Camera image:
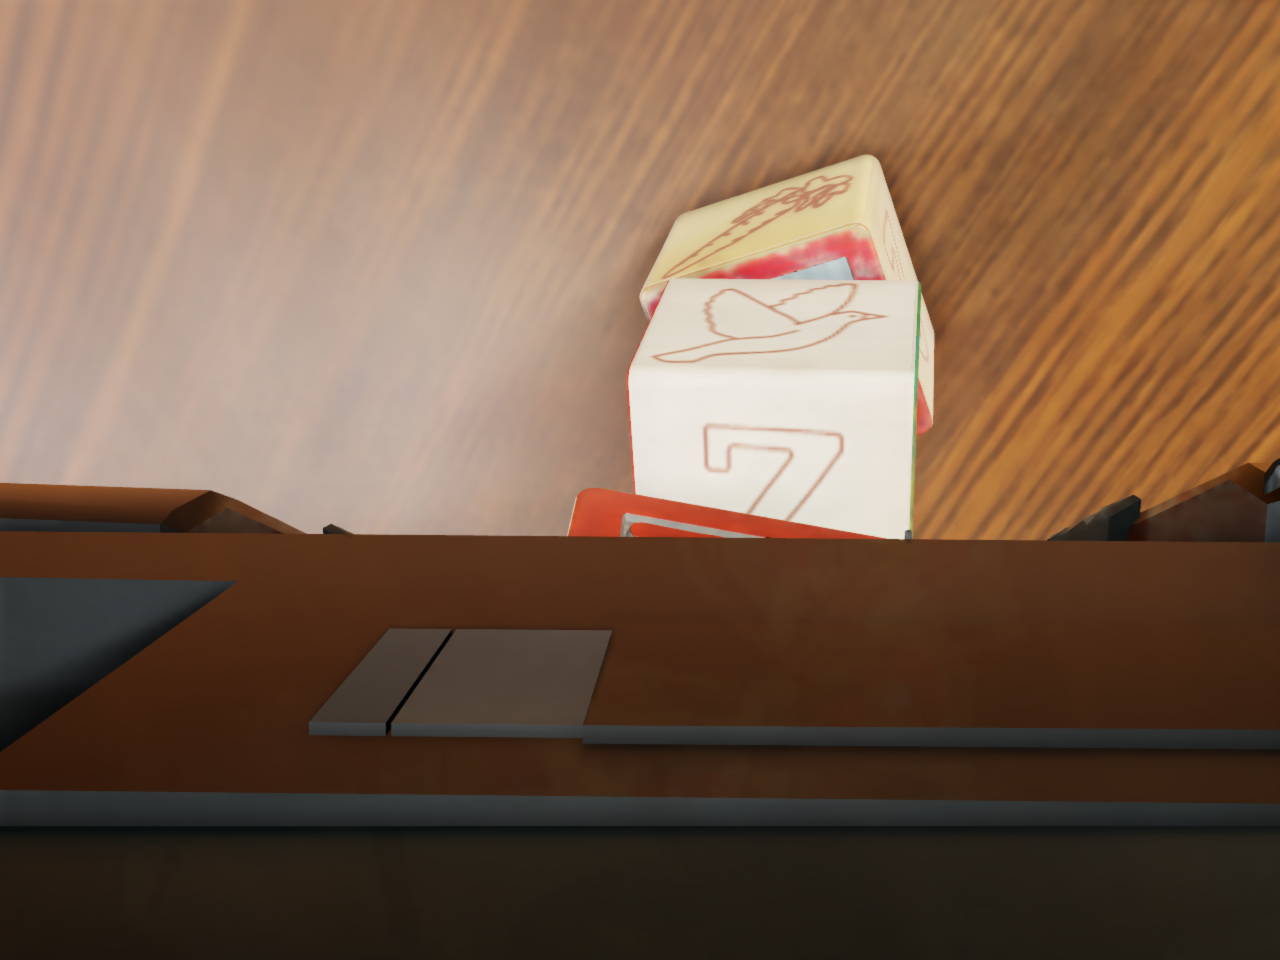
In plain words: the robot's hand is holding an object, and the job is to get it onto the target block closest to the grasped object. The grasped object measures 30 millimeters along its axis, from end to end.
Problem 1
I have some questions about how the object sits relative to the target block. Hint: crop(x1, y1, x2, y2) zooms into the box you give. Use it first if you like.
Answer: crop(360, 210, 1110, 960)
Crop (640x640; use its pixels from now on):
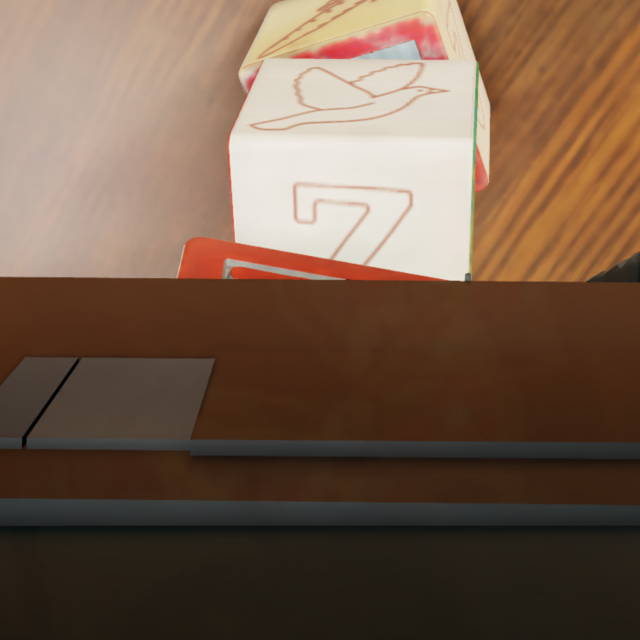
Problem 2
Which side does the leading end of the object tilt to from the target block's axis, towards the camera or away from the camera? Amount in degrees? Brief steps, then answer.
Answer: Leading end at [311, 389]
10 mm back along its center line: [311, 445]
If it were straight, that would be at [298, 450]
The difference has a component of 7.8 px towards the camera
At about 8.34 px/mm, that's 7.8 / 8.34 = 0.9 mm
Its back end leans asin(0.9 / 10) = 5° that way, so its leading end points away from the camera
So: 5° away
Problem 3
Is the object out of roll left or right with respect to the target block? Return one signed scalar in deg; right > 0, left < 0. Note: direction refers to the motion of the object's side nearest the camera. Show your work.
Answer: Across its leading end, its midline runs from [165, 364] to [456, 415]
Matched to the target block, that would run from [164, 391] to [461, 388]
So it's rolled about 12° right
So: 12
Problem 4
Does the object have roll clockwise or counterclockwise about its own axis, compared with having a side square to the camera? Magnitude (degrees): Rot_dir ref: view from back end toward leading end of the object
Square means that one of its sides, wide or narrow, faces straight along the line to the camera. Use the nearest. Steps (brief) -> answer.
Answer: Across its leading end, its midline runs from [165, 364] to [456, 415]
Square to the camera, that would run from [164, 387] to [460, 392]
So it's rolled about 10° clockwise
So: 10° clockwise
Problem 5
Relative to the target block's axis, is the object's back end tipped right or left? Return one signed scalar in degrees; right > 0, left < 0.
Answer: 6
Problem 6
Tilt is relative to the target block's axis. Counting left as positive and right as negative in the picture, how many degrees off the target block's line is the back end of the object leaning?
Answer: -6°
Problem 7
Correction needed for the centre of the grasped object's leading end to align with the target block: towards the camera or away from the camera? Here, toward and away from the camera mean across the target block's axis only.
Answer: Away
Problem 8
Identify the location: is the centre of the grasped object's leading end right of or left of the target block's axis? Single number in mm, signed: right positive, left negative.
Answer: -0.9
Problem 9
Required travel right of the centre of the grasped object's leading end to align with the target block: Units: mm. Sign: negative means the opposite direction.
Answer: 0.9
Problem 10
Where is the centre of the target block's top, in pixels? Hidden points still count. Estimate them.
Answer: [350, 247]
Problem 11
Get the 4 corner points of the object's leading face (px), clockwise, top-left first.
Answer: [187, 231], [493, 285], [423, 532], [145, 484]
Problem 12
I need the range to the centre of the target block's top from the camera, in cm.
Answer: 16.2 cm
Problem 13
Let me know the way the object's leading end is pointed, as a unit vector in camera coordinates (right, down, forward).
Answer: [0.06, -0.41, 0.91]
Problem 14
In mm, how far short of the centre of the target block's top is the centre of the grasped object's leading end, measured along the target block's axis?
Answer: 35.7 mm
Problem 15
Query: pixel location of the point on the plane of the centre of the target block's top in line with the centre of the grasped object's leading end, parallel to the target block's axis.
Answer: [347, 226]
